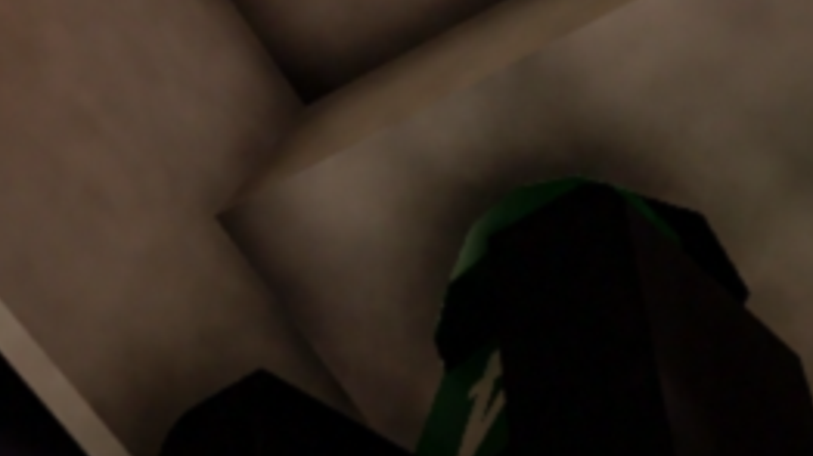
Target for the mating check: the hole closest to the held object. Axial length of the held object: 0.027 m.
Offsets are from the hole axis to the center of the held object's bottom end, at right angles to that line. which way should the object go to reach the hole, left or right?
right
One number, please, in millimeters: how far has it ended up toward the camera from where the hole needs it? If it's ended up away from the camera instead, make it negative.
+3.8 mm
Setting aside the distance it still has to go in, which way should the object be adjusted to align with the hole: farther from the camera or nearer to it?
Farther
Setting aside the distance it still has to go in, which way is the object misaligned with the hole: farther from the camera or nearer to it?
Nearer
